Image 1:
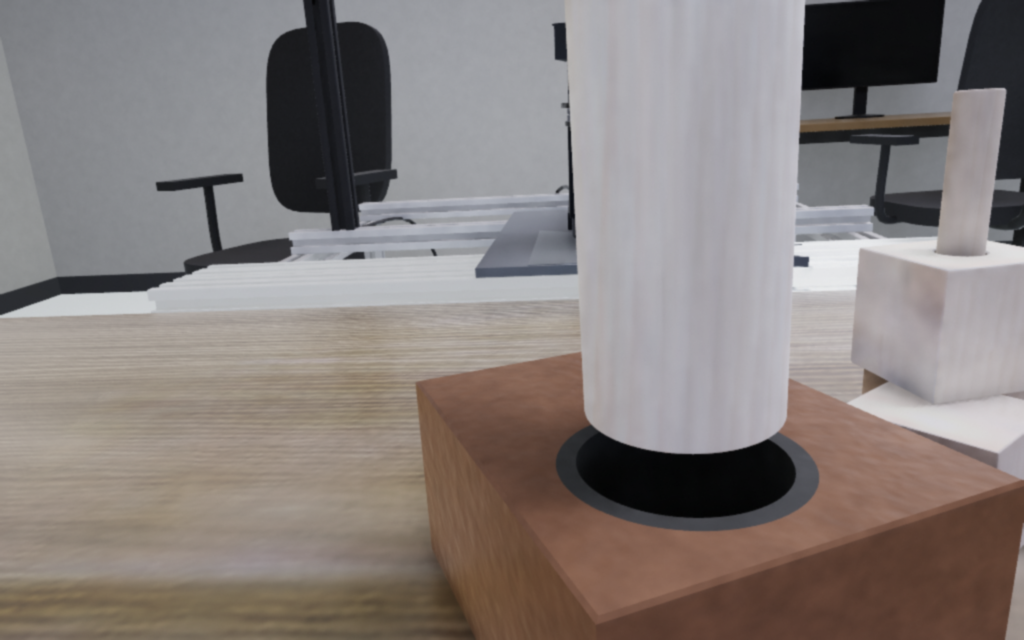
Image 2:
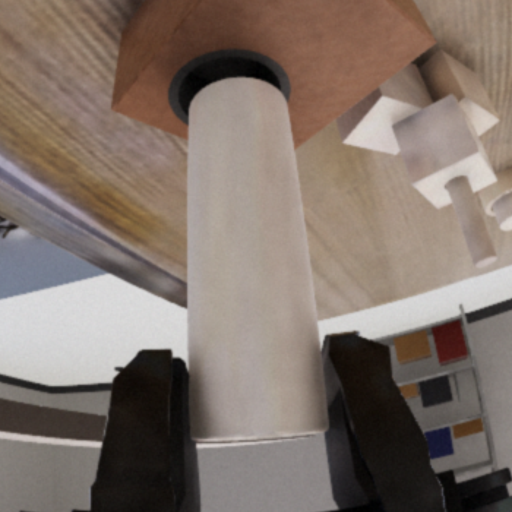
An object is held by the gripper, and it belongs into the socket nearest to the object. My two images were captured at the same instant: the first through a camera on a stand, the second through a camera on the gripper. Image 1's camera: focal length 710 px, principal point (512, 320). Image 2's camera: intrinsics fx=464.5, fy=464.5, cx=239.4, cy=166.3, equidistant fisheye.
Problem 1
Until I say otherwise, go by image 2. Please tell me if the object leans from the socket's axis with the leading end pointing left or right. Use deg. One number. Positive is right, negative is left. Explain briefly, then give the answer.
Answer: Leading end at (238, 112)
50 mm back along its center line: (249, 268)
If it were straight, that would be at (255, 268)
The difference has a component of 6.1 px left
At about 4.16 px/mm, that's 6.1 / 4.16 = 1.5 mm
Its tail end leans asin(1.5 / 50) = 2° that way, so its leading end points right
Answer: 2
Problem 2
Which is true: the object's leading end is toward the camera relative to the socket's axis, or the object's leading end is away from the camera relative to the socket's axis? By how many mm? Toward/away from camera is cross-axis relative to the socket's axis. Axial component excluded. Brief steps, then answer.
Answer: Image 2: leading end at (238, 112), socket at (229, 95)
Image 1: leading end at (682, 408), socket at (682, 460)
Let g be the gap along the axis, d the offset away from image 2's camera, and s the offset to the right in image 2
s ≈ 2.1 mm
In image 2 it looks 5.1 mm out along the axis: 0.72 g + 0.69 d - 0.01 s = 5.1
In image 1 it looks -0.1 mm across the axis (right is positive): 0.97 d + 0.24 s = -0.1
Solving: g = 7.7 mm, d = -0.6 mm
Answer: Toward, 0.6 mm
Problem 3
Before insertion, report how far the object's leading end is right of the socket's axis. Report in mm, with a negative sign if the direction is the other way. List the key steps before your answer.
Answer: Leading end at (238, 112), socket at (229, 95)
Gap along the axis ≈ 7.7 mm
Pushed straight in, it lands at (236, 93)
Its miss has a component of 6.6 px right
Scale that way ≈ 3.22 px/mm
Offset = 6.6 / 3.22 = 2.0 mm
Answer: 2.0
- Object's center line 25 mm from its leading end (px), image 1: (682, 245)
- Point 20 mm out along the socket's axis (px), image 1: (683, 334)
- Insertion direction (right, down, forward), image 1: [0.06, 0.96, 0.27]
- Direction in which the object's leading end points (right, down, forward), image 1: [0.07, 0.95, 0.30]
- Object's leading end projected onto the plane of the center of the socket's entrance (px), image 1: (681, 454)
